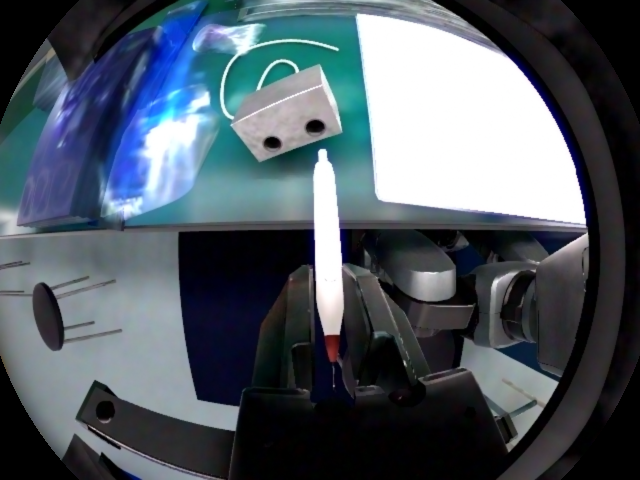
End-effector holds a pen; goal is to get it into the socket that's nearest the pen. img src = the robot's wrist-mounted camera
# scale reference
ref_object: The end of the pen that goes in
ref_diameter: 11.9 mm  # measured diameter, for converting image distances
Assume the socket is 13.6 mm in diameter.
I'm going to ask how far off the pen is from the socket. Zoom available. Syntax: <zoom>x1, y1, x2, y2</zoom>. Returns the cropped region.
<zoom>270, 90, 390, 210</zoom>
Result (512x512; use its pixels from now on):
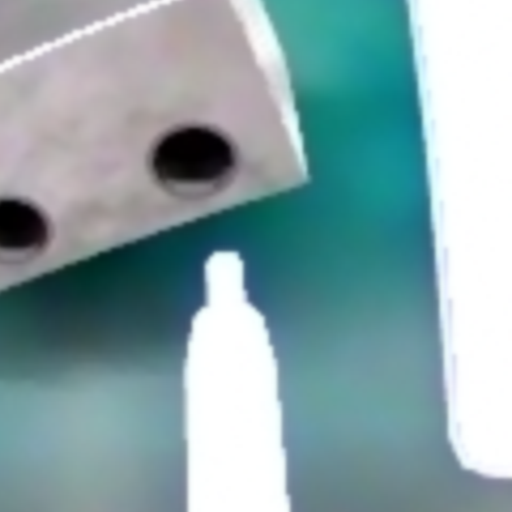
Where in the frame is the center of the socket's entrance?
[193, 161]
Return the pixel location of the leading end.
[224, 264]
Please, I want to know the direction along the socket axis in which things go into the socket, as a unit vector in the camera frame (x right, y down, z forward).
[-0.03, -0.86, 0.51]
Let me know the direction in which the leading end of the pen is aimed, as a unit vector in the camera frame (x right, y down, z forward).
[-0.03, -0.88, 0.48]
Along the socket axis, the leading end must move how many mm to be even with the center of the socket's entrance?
29.2 mm
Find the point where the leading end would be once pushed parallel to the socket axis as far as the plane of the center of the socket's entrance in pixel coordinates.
[217, 163]
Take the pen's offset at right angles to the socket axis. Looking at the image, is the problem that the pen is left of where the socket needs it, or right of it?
It's right of it.
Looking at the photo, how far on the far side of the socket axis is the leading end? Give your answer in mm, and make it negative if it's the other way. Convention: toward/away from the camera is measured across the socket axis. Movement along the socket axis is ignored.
0.6
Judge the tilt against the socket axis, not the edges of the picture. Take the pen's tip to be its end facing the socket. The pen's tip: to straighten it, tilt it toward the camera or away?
Away, by 2.3°.
